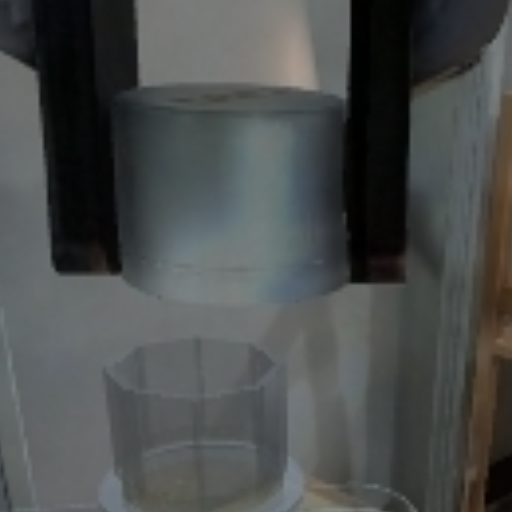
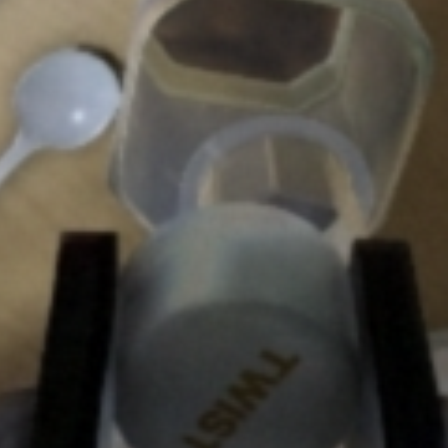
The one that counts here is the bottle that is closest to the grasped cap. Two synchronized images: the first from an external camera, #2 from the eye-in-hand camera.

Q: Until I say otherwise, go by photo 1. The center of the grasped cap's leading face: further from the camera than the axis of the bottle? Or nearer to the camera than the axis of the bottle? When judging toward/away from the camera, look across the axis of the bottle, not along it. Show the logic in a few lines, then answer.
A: Photo 1: leading end at (241, 269), bottle at (196, 364)
Photo 2: leading end at (233, 306), bottle at (282, 265)
Let g be the gap along the axis, d the offset away from photo 1's camera, and s the offset to the right in photo 1
s ≈ 7.1 mm
In photo 1 it looks 12.6 mm out along the axis: 0.93 g + 0.36 d - 0.01 s = 12.6
In photo 2 it looks 4.7 mm out along the axis: 0.52 g + 0.86 d = 4.7
Solving: g = 15.0 mm, d = -3.6 mm
So: Nearer
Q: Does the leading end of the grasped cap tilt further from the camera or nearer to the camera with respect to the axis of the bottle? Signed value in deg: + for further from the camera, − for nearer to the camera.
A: 1
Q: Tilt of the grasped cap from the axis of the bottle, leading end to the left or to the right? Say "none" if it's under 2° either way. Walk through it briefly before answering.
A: Leading end at (241, 269)
20 mm back along its center line: (235, 110)
If it were straight, that would be at (235, 110)
The difference has a component of 0.1 px to the left
At about 8.02 px/mm, that's 0.1 / 8.02 = 0.0 mm
Its rear end leans asin(0.0 / 20) = 0° that way
So: none
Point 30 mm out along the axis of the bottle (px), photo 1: (181, 146)
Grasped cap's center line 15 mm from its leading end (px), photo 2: (234, 372)
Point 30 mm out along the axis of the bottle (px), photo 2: (295, 389)
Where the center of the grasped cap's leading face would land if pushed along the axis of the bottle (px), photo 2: (231, 250)
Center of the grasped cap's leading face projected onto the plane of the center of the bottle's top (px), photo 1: (245, 372)
